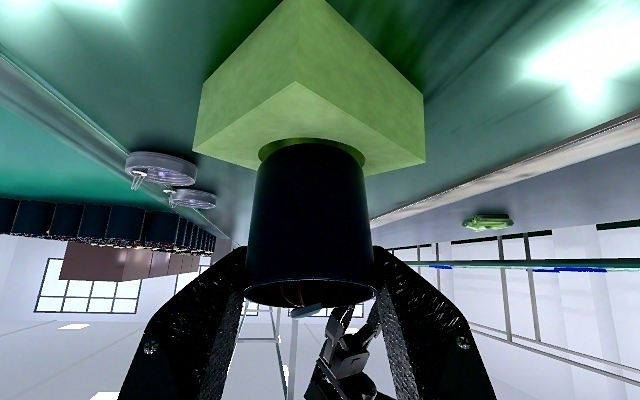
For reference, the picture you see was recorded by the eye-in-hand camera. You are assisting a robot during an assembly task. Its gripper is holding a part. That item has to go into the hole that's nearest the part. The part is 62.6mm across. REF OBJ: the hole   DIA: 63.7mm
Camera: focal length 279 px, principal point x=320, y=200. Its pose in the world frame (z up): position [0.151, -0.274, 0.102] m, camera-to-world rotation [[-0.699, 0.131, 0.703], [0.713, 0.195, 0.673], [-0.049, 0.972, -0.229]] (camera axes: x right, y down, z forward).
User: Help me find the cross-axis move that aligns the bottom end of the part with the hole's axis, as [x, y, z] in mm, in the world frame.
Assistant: [-0.6, -0.3, 0.0]
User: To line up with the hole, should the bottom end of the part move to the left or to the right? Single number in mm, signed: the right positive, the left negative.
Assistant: 0
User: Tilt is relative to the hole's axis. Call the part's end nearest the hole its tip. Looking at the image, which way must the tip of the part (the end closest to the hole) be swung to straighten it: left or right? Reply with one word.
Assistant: right
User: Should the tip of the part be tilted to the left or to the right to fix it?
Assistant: The tip should be tilted to the right.
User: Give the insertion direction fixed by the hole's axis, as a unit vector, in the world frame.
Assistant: [0.00, 0.00, -1.00]
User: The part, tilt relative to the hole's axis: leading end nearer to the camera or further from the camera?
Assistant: Further
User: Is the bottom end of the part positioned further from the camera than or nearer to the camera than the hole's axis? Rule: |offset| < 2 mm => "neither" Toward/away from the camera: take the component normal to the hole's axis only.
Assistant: neither
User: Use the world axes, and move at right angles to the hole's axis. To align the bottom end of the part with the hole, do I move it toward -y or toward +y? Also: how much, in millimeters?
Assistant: 0 mm
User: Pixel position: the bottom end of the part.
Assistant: x=310, y=177
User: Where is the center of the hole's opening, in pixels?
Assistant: x=311, y=161
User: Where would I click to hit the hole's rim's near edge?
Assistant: x=313, y=137
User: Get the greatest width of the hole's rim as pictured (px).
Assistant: 108
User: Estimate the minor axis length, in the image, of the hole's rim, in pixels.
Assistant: 40
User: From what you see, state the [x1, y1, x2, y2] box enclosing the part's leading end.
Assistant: [257, 141, 362, 203]
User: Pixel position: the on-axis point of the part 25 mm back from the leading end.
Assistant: x=310, y=214
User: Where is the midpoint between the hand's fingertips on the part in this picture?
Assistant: x=310, y=240
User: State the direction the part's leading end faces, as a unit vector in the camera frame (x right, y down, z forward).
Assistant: [-0.02, -0.86, 0.52]
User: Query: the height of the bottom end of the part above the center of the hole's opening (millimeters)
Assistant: 10
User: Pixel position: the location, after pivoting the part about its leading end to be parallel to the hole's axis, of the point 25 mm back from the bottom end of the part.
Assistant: x=308, y=219
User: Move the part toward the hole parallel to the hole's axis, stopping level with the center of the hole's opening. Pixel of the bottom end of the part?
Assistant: x=311, y=161
